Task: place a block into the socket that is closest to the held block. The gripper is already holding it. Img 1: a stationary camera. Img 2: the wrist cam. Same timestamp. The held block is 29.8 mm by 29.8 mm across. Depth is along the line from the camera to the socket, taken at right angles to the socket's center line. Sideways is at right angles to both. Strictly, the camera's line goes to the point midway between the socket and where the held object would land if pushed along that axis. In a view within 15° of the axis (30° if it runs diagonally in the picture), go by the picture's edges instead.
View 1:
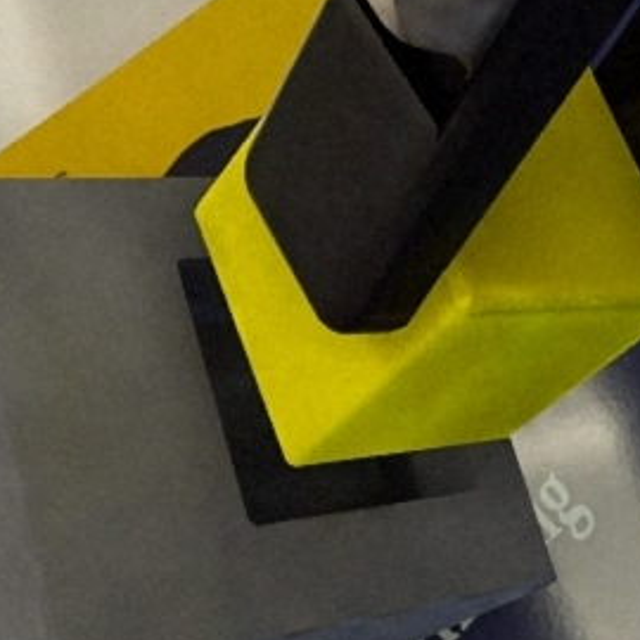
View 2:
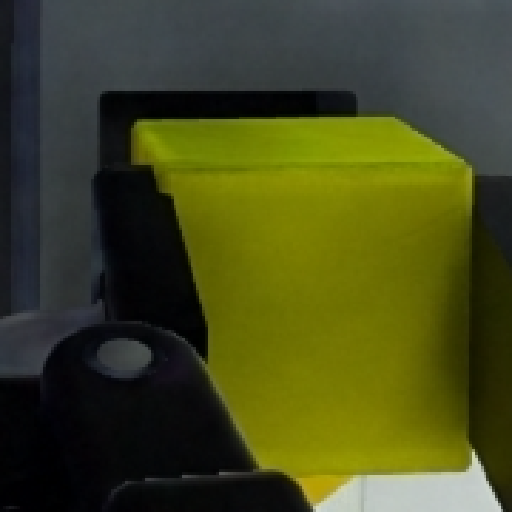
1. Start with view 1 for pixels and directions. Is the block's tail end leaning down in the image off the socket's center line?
no
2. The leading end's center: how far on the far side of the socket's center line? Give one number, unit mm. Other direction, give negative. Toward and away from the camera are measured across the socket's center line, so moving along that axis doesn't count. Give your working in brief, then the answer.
View 1: leading end at [353, 329], socket at [333, 377]
View 2: leading end at [264, 250], socket at [229, 223]
Let g be the gap along the axis, d the offset away from view 1's camera, and s the offset downward in view 1
s ≈ -2.6 mm
In view 1 it looks 4.9 mm out along the axis: 0.62 g + 0.78 d + 0.01 s = 4.9
In view 2 it looks 0.6 mm across the axis (down is positive): 0.85 d - 0.53 s = 0.6
Solving: g = 9.1 mm, d = -0.9 mm
So: -0.9
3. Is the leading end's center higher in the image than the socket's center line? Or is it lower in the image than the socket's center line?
higher
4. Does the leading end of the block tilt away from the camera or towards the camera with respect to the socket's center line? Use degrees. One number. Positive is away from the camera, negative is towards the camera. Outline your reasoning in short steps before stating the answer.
Leading end at [353, 329]
20 mm back along its center line: [463, 220]
If it were straight, that would be at [460, 237]
The difference has a component of 15.0 px away from the camera
At about 7.51 px/mm, that's 15.0 / 7.51 = 2.0 mm
Its tail end leans asin(2.0 / 20) = 6° that way, so its leading end points towards the camera
So: -6
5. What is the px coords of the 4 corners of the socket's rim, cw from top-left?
[174, 258], [403, 249], [481, 490], [250, 527]
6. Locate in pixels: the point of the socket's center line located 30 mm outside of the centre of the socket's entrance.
[489, 249]
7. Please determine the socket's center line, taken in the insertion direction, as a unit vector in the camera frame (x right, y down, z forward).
[-0.46, 0.33, 0.82]
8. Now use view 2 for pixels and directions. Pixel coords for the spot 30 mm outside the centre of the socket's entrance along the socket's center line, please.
[294, 260]
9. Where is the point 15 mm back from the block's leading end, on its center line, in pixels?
[290, 284]
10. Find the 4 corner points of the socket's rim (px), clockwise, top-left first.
[98, 91], [357, 90], [358, 354], [97, 360]
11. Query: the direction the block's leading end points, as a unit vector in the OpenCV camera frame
[-0.05, -0.04, 1.00]
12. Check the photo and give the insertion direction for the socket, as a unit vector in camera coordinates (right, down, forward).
[-0.12, 0.05, 0.99]
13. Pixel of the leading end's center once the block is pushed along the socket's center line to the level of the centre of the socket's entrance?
[246, 239]
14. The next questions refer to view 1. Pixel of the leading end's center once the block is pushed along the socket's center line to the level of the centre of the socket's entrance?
[313, 363]
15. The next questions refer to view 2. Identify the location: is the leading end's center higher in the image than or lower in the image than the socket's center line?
lower
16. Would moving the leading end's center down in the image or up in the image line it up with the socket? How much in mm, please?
1.9 mm up
